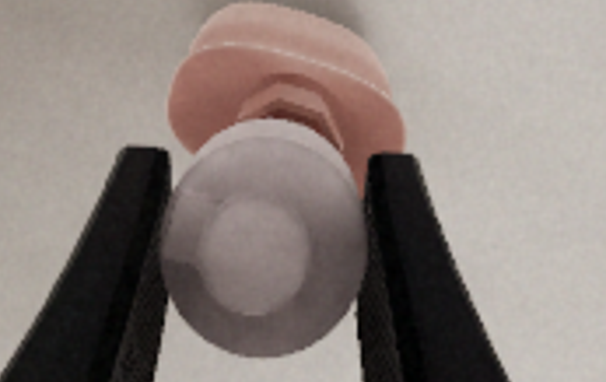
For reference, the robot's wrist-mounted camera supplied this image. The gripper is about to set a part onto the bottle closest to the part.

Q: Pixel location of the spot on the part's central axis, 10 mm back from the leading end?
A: (264, 236)

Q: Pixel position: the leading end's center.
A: (268, 212)

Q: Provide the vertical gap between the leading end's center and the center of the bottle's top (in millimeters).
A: 23.1

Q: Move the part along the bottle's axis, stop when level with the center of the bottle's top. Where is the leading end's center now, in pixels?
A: (273, 160)

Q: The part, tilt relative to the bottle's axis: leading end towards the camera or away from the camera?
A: away

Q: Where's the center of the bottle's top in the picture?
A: (283, 159)

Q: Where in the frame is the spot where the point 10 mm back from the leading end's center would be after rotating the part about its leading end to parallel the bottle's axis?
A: (264, 241)

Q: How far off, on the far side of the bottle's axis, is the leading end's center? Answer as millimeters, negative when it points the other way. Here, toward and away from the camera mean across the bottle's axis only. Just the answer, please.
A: 0.3

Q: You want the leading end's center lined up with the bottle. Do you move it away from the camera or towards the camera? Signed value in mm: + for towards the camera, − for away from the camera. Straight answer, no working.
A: 0.3

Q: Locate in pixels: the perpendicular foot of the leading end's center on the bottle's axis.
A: (280, 211)

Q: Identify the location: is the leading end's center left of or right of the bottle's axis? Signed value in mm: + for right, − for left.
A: -1.7

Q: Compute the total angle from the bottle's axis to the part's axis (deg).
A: 4
